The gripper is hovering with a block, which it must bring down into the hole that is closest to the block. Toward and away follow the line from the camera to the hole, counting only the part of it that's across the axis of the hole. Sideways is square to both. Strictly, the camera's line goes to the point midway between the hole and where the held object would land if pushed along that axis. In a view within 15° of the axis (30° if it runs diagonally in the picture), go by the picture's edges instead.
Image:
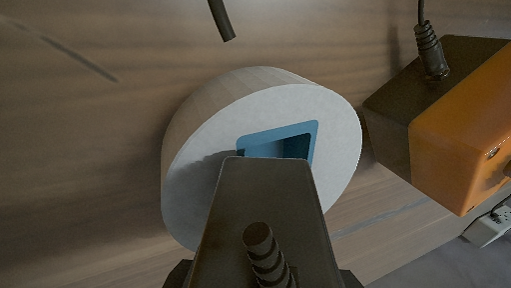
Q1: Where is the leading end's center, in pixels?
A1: (263, 207)
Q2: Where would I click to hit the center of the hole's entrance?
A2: (277, 190)
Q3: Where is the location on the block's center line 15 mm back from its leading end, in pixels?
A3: (263, 243)
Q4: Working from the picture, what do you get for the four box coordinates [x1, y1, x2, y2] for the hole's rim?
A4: [243, 131, 311, 236]
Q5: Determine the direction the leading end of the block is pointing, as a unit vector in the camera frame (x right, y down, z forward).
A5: [0.05, -0.57, 0.82]
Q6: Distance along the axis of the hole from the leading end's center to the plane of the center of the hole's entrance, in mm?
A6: 9 mm
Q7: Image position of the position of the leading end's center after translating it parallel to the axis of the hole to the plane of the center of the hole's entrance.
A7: (255, 192)
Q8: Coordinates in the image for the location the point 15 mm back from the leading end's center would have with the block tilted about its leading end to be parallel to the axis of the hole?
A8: (280, 239)
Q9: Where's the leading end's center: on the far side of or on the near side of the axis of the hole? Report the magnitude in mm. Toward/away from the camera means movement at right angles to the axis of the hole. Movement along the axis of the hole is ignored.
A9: 7 mm to the near side
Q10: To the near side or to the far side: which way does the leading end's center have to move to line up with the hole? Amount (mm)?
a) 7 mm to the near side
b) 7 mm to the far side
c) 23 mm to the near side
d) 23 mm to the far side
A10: b
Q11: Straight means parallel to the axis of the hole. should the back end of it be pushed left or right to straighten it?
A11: right
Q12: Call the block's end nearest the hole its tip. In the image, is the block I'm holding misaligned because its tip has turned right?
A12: Yes
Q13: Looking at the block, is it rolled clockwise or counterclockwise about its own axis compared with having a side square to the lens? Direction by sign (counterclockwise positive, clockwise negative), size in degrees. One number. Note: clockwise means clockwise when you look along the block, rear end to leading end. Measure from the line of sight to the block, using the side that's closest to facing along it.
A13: -1.1
